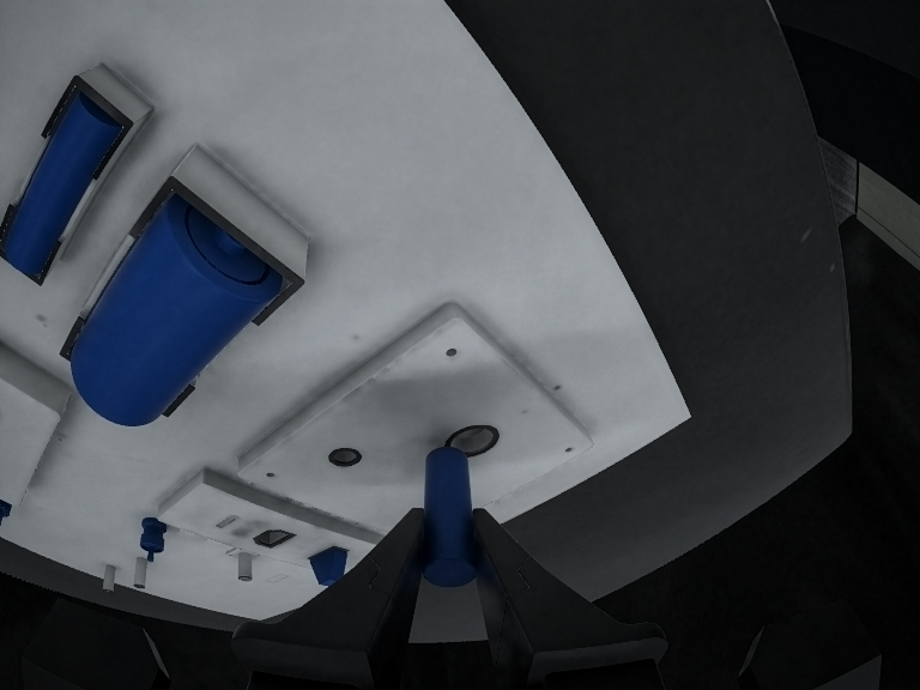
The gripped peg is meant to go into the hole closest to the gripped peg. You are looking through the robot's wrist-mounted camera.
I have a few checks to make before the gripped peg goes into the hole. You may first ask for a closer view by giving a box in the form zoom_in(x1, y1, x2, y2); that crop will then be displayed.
zoom_in(320, 350, 550, 580)
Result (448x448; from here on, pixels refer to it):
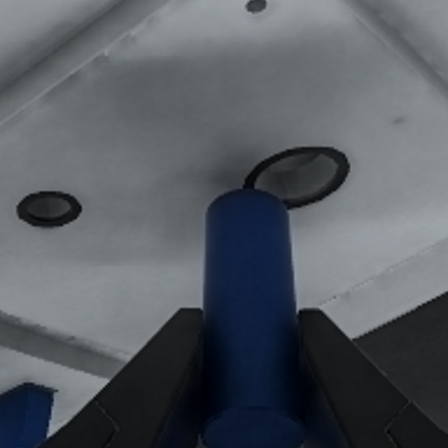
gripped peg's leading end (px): (247, 217)
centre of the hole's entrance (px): (296, 179)
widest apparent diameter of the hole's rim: 85 px
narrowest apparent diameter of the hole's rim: 45 px
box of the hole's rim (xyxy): [255, 153, 338, 203]
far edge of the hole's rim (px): (301, 200)
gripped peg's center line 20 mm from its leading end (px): (248, 295)
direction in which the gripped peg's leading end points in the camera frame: [-0.04, -0.48, 0.88]
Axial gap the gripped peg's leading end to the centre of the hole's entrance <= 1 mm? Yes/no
no
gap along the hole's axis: 8.4 mm
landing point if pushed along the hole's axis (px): (238, 182)
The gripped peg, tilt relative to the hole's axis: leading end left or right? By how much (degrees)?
8 deg right
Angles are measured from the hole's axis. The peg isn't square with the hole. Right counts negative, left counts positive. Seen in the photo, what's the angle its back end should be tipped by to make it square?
-8°
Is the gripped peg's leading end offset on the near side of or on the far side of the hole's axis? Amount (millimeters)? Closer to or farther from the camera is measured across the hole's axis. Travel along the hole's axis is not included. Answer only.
4.3 mm to the near side
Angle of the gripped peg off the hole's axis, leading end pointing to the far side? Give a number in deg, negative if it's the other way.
17
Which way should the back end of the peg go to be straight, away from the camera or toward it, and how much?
Away from the camera, 17 degrees.
